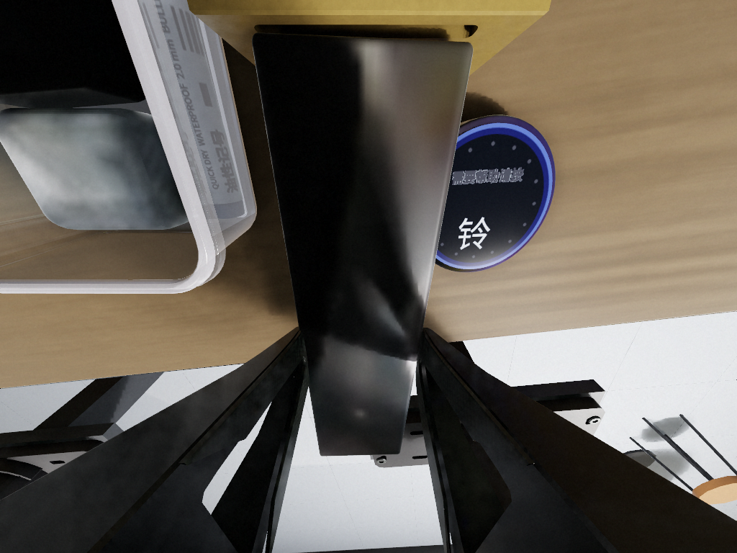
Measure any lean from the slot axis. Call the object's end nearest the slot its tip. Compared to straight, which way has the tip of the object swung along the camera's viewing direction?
Toward the camera
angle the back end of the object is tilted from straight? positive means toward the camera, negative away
-2°
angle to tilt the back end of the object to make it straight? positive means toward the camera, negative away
+2°
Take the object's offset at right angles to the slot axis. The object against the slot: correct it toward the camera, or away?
away
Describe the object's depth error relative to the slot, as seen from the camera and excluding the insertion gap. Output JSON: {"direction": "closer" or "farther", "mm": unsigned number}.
{"direction": "closer", "mm": 3.1}
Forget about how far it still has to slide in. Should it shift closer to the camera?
No
